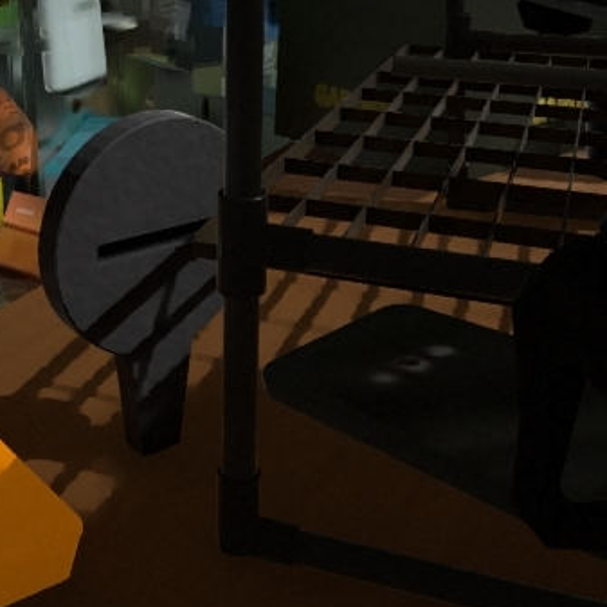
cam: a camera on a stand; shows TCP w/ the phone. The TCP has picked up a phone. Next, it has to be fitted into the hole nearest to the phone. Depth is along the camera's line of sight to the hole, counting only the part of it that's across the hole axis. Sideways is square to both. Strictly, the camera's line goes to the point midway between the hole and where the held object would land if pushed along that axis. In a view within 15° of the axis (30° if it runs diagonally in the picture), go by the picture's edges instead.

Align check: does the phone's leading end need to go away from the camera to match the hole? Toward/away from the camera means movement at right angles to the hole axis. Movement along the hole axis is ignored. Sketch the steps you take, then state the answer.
Leading end at (328, 343), hole at (163, 239)
Gap along the axis ≈ 120.4 mm
Pushed straight in, it lands at (136, 243)
Its miss has a component of 22.1 px towards the camera
Scale that way ≈ 1.68 px/mm
Offset = 22.1 / 1.68 = 13.2 mm
Answer: Yes

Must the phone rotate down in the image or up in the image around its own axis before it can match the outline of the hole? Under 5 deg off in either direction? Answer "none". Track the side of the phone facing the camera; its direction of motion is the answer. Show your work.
Across its leading end, its midline runs from (326, 331) to (330, 355)
Matched to the hole, that would run from (328, 331) to (328, 355)
So it's rolled about 8° down in the image
Answer: Up

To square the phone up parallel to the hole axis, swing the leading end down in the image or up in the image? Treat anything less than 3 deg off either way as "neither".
Up

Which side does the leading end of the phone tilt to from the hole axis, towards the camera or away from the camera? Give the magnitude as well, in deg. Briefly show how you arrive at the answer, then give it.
If it were straight, the phone would be seen about 52° from end-on
It's seen about 44° from end-on
Its rear end leans 52 - 44 = 8° towards the camera, so its leading end points away from the camera
Answer: Away, 8 deg

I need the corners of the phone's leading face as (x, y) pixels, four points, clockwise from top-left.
(259, 363), (388, 302), (391, 324), (264, 387)

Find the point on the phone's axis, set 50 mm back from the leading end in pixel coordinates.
(433, 384)

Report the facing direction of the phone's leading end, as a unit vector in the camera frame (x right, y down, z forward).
[-0.52, -0.15, 0.84]

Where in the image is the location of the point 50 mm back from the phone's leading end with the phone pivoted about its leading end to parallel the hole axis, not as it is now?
(439, 401)
